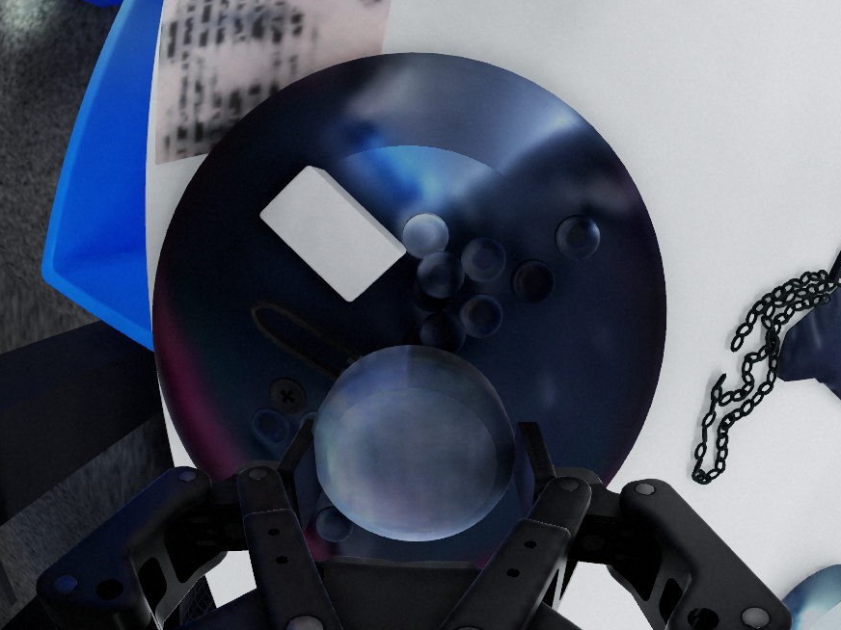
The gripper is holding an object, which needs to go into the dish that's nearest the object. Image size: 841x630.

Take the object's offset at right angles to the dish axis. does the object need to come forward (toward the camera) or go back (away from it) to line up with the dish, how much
forward, 10.4 mm
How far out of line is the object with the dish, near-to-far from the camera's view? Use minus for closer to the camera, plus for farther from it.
+10.4 mm
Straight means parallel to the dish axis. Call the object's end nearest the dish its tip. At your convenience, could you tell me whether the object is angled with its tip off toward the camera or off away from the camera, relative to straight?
Away
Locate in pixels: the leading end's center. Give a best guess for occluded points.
(413, 433)
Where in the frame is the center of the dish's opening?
(393, 362)
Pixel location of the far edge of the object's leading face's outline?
(389, 505)
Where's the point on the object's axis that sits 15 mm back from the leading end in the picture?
(410, 453)
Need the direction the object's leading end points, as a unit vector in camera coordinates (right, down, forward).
[-0.02, -0.07, 1.00]
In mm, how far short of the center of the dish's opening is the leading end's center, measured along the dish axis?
36.6 mm
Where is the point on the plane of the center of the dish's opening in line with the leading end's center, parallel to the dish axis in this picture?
(421, 395)
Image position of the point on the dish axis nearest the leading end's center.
(378, 395)
